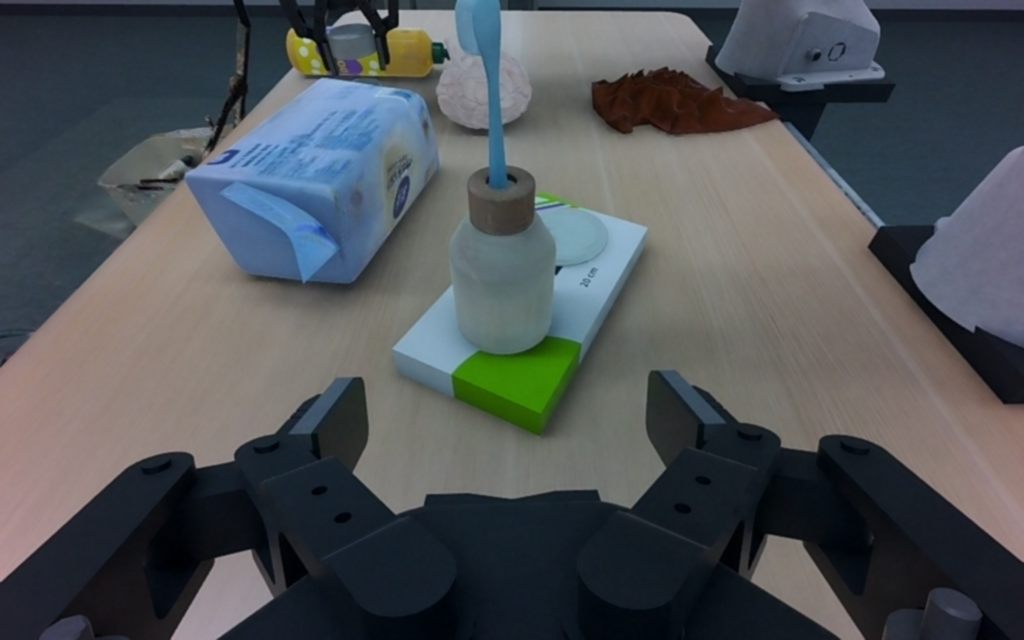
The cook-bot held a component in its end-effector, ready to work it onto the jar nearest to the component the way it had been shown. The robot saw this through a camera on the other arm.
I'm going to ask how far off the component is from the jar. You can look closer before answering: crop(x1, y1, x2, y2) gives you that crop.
crop(320, 10, 420, 110)
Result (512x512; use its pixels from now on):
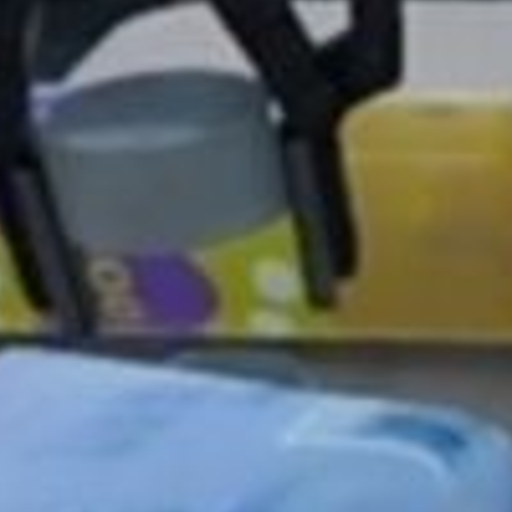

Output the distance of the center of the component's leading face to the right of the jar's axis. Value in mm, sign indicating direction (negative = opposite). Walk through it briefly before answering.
Leading end at [179, 213], jar at [221, 379]
Gap along the axis ≈ 35.8 mm
Pushed straight on, it lands at [213, 373]
Its miss has a component of 6.9 px left
Scale that way ≈ 4.18 px/mm
Offset = 6.9 / 4.18 = 1.7 mm
So: -1.7

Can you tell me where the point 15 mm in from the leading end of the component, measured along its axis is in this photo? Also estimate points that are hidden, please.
[161, 143]

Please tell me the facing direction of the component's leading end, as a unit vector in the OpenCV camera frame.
[0.05, 0.68, 0.74]
